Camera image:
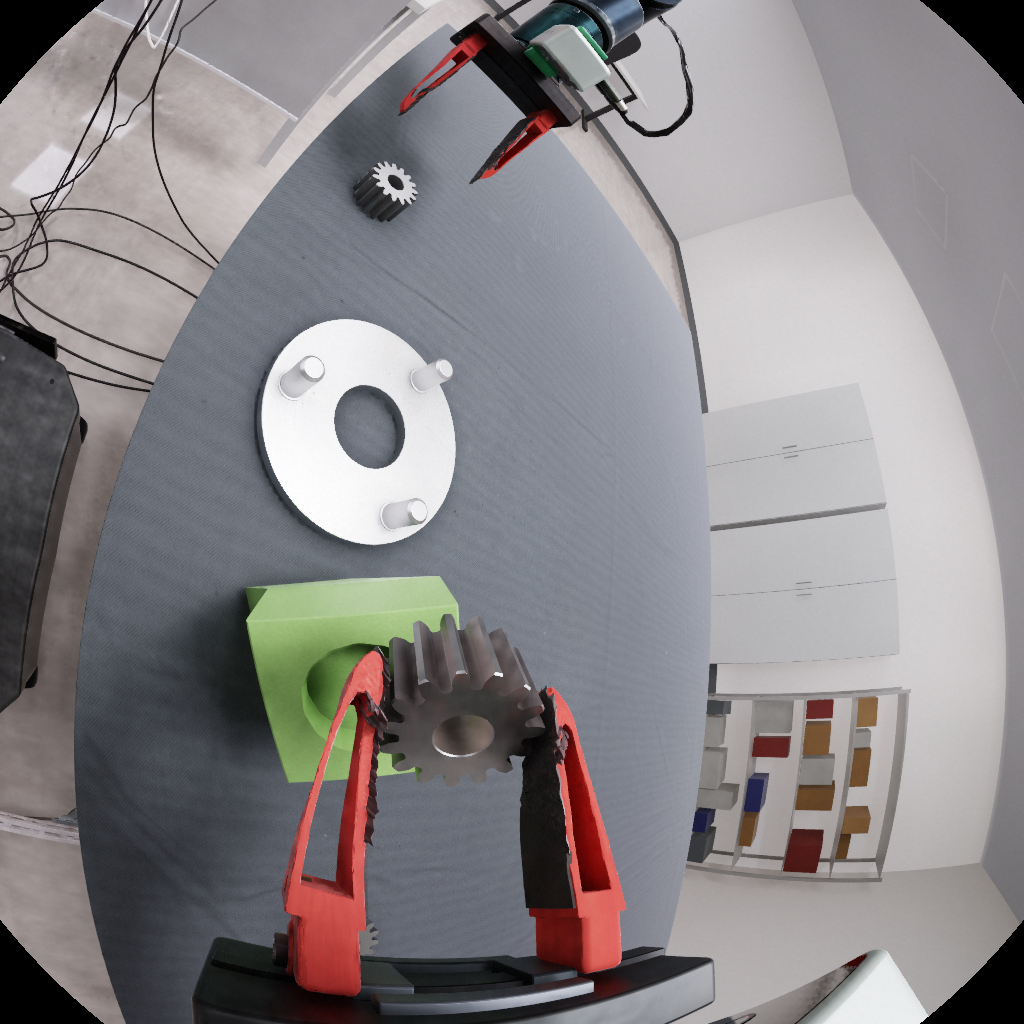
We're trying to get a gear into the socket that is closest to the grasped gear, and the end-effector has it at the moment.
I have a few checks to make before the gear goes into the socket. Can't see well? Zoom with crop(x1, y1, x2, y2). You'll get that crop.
crop(220, 400, 710, 890)
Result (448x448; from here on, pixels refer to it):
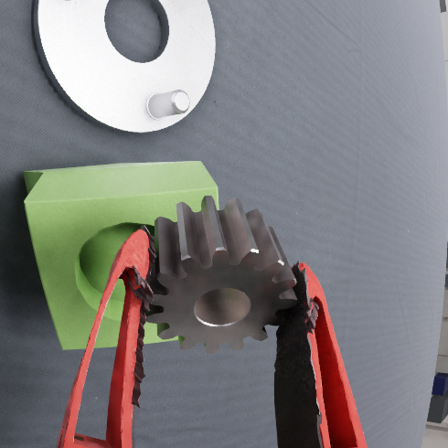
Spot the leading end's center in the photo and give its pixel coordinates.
[210, 250]
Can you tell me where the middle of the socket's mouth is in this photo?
[133, 276]
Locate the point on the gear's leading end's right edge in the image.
[275, 240]
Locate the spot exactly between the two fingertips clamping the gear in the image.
[223, 244]
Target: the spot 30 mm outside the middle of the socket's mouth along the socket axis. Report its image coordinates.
[136, 320]
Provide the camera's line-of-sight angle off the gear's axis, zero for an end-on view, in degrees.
39°
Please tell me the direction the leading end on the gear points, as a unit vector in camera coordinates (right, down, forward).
[-0.24, -0.31, 0.92]
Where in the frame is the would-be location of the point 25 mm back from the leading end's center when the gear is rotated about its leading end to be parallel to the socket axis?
[228, 291]
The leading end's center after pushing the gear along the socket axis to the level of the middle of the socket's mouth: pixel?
[195, 217]
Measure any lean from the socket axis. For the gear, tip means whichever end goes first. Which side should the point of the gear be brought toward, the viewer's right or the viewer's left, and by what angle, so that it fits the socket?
The viewer's left, 5°
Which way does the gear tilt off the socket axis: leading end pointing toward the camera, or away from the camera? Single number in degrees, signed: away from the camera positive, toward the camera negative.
-11
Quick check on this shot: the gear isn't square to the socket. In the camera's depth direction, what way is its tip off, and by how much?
Toward the camera, 11°
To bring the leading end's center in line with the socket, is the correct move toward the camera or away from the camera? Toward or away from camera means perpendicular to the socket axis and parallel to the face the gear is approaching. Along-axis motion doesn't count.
away
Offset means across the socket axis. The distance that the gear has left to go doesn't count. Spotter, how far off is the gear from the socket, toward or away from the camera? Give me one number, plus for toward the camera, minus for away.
+20.8 mm
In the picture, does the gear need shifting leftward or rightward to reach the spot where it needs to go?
It needs shifting leftward.
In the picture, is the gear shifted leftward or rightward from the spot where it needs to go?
It's shifted rightward.
